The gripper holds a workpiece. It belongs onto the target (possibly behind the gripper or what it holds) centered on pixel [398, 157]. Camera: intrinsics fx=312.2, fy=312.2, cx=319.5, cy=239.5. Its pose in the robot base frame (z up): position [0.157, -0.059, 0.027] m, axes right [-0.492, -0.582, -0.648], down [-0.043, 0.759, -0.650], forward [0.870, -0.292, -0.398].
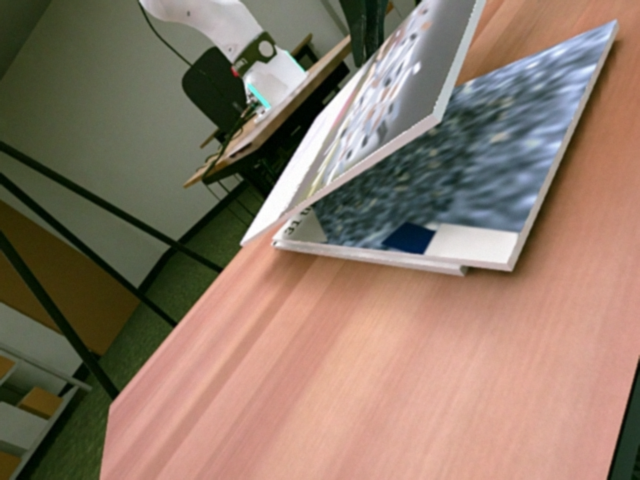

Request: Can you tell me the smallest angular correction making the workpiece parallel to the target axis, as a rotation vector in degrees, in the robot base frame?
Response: [8, -7, 0]
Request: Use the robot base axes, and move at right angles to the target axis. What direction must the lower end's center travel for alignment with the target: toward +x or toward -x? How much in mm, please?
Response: -x, 5 mm
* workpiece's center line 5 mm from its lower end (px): (339, 118)
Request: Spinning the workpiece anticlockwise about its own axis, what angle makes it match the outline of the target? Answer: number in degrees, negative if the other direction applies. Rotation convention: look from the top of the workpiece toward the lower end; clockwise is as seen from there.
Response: -10
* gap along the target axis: 57 mm
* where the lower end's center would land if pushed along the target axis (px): (383, 172)
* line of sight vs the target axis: 69°
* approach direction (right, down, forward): [0.65, 0.65, 0.40]
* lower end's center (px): (344, 122)
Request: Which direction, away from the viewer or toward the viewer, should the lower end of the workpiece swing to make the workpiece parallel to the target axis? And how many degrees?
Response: away, 1°
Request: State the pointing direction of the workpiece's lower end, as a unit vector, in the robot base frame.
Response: [-0.13, -0.14, -0.98]
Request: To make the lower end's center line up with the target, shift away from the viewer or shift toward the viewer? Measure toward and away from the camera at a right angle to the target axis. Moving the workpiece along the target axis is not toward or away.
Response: away
